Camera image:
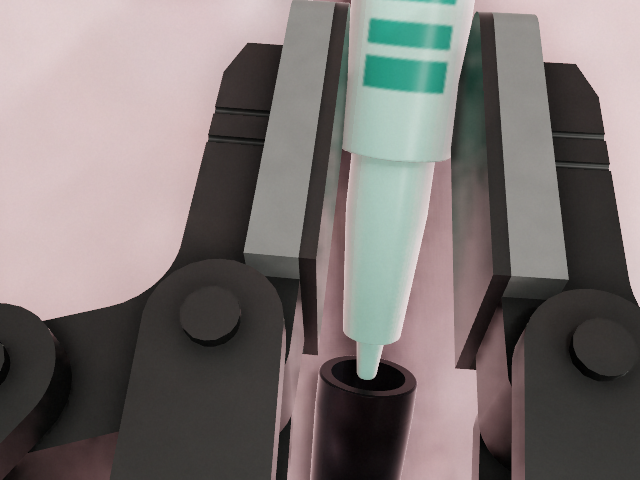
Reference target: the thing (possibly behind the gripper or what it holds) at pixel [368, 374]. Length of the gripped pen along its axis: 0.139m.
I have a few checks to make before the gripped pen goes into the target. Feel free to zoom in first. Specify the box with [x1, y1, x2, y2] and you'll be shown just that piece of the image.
[180, 160, 470, 450]
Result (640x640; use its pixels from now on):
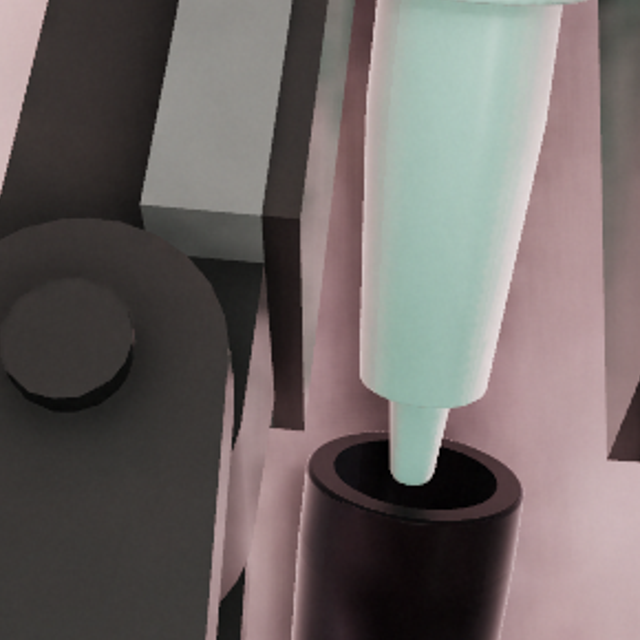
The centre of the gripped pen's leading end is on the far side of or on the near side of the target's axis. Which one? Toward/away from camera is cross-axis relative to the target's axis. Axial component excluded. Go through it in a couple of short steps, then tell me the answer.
Leading end at [410, 479], target at [415, 473]
Gap along the axis ≈ 0.8 mm
Pushed straight in, it lands at [409, 489]
Its miss has a component of 17.0 px to the near side
Scale that way ≈ 5.58 px/mm
Offset = 17.0 / 5.58 = 3.0 mm
Answer: near side
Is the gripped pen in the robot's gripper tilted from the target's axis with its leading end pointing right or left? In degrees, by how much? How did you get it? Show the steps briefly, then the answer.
Leading end at [410, 479]
30 mm back along its center line: [460, 79]
If it were straight, that would be at [463, 71]
The difference has a component of 2.3 px left
At about 14.98 px/mm, that's 2.3 / 14.98 = 0.2 mm
Its back end leans asin(0.2 / 30) = 0° that way
Answer: 0 deg
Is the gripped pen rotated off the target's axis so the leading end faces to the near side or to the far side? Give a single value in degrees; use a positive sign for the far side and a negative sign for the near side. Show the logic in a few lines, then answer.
If it were straight, the gripped pen would be seen about 66° from end-on
It's seen about 61° from end-on
Its back end leans 66 - 61 = 5° to the near side, so its leading end points to the far side
Answer: 5
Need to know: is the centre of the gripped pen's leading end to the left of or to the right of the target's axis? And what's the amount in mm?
left, 0.3 mm
